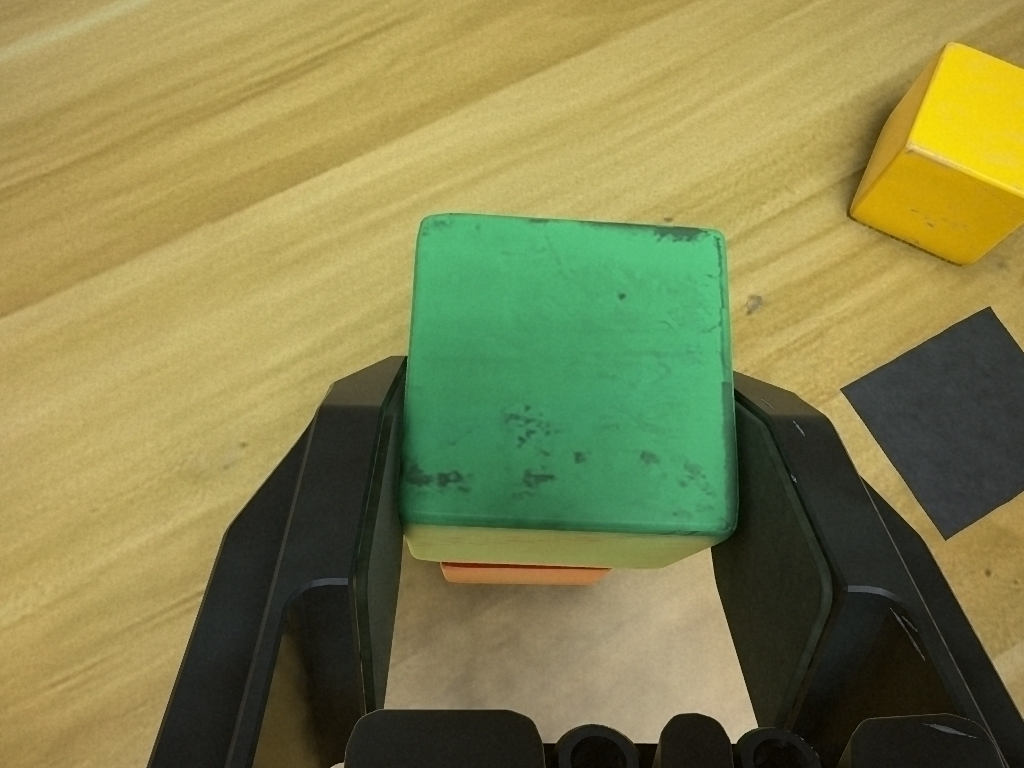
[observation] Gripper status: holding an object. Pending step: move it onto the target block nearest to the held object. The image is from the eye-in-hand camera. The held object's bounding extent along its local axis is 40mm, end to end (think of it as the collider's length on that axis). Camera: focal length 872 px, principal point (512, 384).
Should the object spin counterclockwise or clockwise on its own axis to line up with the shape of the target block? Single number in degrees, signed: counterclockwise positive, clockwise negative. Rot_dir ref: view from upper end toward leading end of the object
1
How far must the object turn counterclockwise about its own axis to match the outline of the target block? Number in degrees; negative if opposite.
1
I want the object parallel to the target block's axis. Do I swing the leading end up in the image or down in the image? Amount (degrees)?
0°
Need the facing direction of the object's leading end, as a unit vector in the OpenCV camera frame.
[-0.06, 0.30, 0.95]
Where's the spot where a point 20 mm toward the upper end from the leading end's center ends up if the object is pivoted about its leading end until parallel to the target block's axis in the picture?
(551, 409)
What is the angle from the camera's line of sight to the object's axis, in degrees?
15
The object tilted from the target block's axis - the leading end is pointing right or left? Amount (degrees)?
1° left
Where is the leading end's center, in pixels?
(541, 443)
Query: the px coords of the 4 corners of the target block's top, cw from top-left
(444, 395), (613, 399), (618, 569), (438, 567)
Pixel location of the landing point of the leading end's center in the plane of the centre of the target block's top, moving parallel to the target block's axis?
(521, 505)
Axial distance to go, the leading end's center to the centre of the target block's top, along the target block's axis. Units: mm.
Can't tell exactly when looking along the axis: about 49 to 70 mm. A look from the side would settle it.
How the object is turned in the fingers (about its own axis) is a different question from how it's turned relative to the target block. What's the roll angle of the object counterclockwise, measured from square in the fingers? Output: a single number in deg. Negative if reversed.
-1
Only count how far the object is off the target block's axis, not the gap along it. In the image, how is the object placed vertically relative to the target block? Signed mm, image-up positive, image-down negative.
-5.9 mm
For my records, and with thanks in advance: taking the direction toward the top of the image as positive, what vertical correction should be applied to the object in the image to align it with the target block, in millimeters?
+5.9 mm
